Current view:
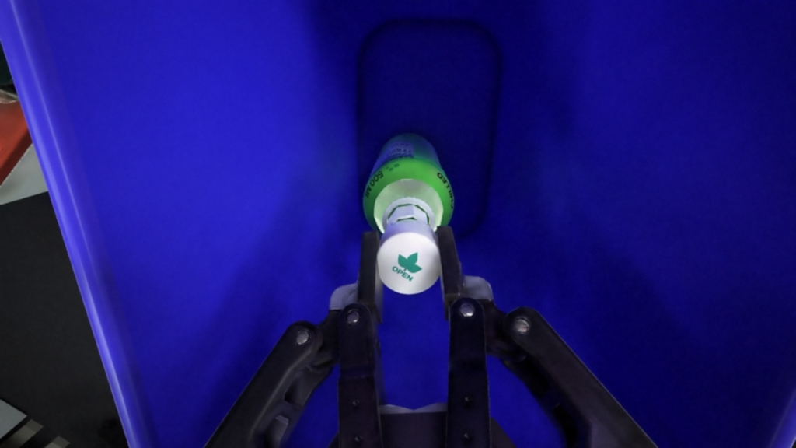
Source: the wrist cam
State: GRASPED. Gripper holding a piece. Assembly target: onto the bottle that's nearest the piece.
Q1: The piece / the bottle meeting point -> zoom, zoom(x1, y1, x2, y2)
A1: zoom(360, 190, 460, 290)
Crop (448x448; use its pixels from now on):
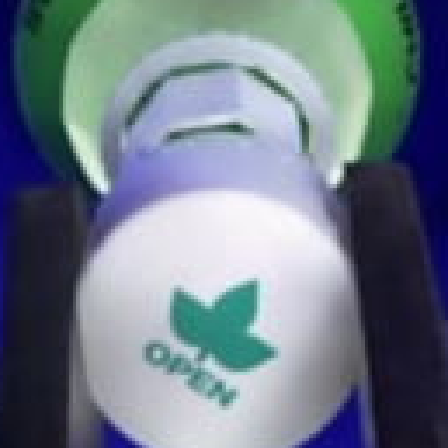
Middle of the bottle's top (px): [216, 201]
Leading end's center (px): [220, 259]
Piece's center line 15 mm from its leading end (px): [218, 310]
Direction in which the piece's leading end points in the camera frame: [0.05, -0.28, 0.96]
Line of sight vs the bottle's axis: 24 degrees
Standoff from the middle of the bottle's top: 20.2 mm
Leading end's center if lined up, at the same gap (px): [217, 274]
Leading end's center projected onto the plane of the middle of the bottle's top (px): [219, 188]
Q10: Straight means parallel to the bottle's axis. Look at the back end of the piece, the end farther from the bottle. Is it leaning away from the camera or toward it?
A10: Toward it
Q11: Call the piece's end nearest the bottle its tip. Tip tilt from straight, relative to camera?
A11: 6° away from the camera.
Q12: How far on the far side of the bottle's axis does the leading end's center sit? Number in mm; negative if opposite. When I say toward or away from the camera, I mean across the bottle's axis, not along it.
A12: -1.9
